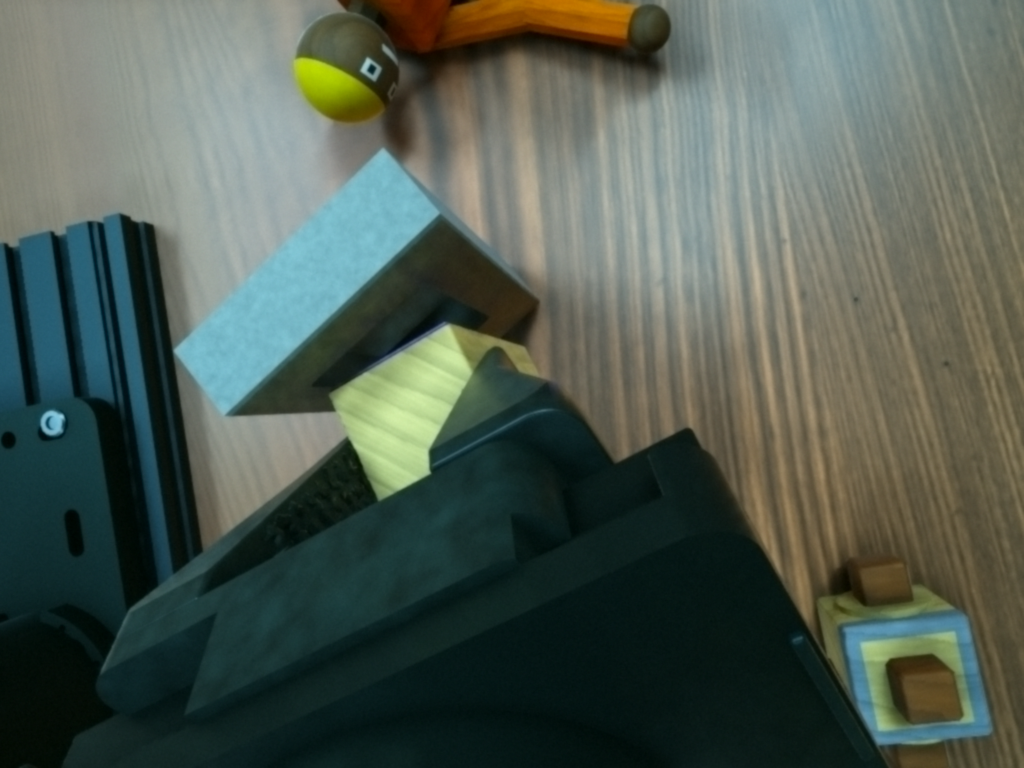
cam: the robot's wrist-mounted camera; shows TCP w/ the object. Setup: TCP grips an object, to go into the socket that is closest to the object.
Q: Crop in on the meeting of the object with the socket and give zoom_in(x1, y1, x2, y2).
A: zoom_in(210, 180, 520, 490)
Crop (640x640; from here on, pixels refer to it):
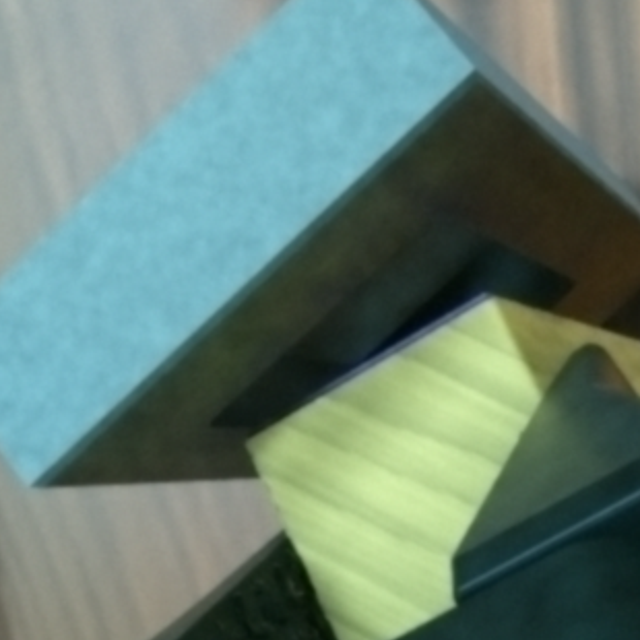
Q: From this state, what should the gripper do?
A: Tilt the object's back end 13° right, pivoting on its leading end. Twist it 3° clockwise, as seen from its back end. Move the object 1.9 mm left. Then guide it straight in.
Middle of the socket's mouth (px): [422, 343]
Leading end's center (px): [473, 379]
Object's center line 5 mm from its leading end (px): [491, 416]
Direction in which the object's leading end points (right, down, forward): [-0.45, -0.88, 0.15]
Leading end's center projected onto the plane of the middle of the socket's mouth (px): [435, 334]
